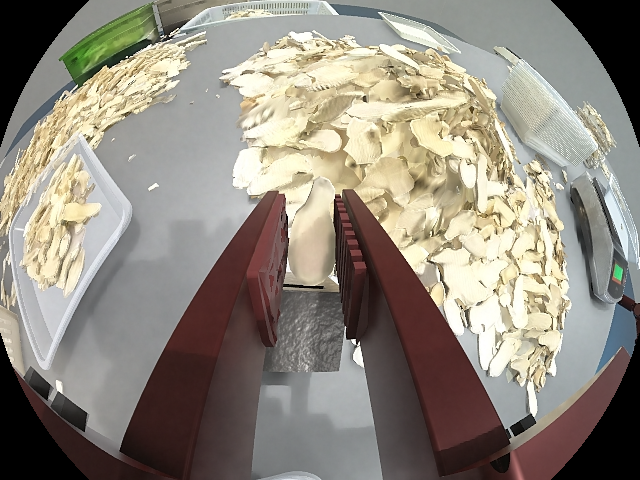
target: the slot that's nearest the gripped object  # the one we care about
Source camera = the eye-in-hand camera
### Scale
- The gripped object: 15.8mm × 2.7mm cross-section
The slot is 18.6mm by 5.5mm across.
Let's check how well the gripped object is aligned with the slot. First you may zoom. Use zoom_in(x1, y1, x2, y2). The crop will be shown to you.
zoom_in(230, 110, 440, 320)
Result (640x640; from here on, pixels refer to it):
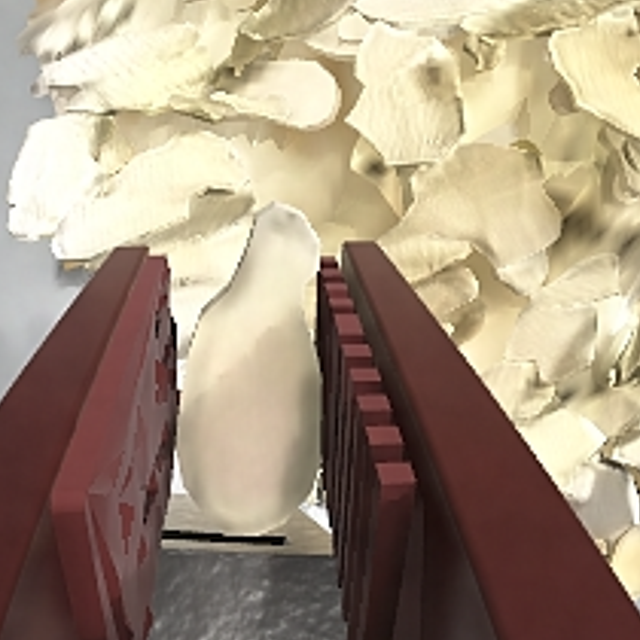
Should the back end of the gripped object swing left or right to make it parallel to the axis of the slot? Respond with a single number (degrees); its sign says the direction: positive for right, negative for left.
-1
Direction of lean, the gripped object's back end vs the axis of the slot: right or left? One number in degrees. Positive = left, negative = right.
-1
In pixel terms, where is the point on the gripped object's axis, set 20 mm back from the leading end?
(264, 351)
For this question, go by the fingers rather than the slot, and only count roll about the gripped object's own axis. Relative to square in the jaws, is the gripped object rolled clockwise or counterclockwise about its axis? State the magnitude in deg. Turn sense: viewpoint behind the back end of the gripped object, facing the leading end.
7 deg counterclockwise
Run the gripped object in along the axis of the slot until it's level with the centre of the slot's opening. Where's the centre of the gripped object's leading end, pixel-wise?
(242, 550)
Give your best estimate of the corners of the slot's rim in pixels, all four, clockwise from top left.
(133, 527), (284, 536), (294, 546), (133, 537)
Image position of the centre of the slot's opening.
(212, 537)
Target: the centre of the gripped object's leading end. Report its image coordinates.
(244, 531)
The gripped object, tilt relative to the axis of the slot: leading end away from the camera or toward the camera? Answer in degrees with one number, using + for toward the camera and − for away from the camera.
-14
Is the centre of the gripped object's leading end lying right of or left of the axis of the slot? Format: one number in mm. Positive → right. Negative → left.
4
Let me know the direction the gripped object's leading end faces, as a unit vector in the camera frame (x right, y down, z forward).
[-0.11, 0.96, 0.25]
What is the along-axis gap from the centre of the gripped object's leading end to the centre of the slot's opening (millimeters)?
2
